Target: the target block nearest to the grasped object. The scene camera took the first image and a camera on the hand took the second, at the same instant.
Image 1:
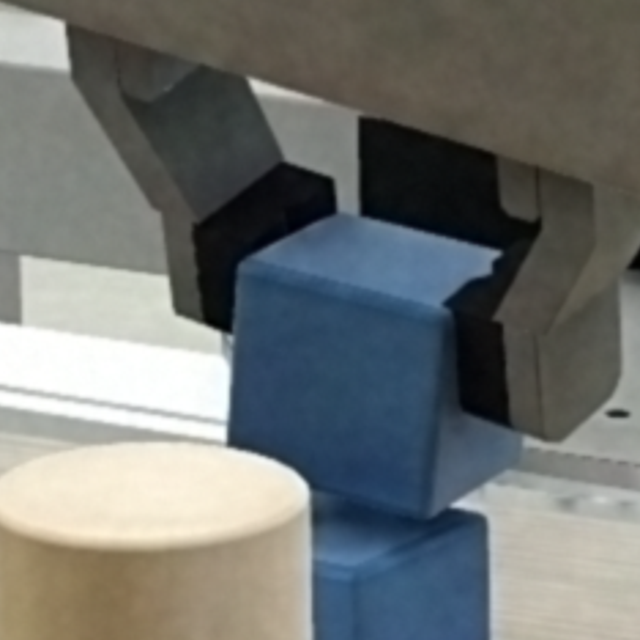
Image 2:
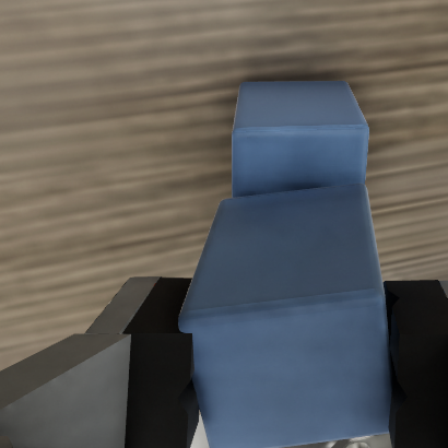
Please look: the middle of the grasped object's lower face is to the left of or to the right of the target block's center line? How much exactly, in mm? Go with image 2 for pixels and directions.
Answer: Left, 1 mm

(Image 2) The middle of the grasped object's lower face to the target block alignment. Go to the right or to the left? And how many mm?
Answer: Right, 1 mm

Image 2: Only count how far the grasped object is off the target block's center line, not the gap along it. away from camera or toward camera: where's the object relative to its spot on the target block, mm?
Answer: away from camera, 9 mm

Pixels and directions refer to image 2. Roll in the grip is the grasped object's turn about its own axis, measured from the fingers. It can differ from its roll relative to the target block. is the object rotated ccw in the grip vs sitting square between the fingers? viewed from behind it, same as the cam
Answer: yes

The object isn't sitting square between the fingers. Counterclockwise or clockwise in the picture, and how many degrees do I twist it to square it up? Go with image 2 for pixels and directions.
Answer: Clockwise, 9°

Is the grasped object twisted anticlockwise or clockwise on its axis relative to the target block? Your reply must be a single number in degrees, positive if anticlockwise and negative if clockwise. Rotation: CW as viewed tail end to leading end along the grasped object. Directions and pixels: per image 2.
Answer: 9

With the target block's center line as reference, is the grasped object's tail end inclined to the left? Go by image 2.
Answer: Yes

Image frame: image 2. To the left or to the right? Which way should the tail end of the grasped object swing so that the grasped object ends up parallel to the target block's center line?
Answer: Right

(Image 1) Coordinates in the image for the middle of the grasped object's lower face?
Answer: x=373, y=466

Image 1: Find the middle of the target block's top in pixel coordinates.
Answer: x=332, y=521

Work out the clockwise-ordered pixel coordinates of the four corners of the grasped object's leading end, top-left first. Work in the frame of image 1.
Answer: x=219, y=468, x=320, y=409, x=524, y=463, x=429, y=526

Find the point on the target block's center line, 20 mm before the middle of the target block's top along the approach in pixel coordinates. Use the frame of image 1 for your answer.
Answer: x=329, y=367

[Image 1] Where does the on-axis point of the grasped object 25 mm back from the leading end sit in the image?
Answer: x=393, y=278

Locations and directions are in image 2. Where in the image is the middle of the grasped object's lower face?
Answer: x=301, y=245

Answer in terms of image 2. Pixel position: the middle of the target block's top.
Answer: x=300, y=192

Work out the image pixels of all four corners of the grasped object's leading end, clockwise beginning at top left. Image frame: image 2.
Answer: x=217, y=196, x=366, y=178, x=377, y=290, x=241, y=307

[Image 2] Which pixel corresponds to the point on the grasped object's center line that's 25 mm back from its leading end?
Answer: x=292, y=367

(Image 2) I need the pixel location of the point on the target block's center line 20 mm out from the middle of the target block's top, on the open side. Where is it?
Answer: x=308, y=264

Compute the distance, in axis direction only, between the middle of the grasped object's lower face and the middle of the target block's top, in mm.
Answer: 5 mm

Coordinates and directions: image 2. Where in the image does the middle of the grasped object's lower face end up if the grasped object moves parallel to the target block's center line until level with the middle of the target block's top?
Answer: x=300, y=229

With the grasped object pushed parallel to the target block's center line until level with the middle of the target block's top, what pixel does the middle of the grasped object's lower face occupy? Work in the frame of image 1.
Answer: x=374, y=502

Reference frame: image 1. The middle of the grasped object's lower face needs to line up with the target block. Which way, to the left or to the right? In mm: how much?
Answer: Left, 5 mm

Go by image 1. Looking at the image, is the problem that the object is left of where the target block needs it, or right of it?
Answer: It's right of it.
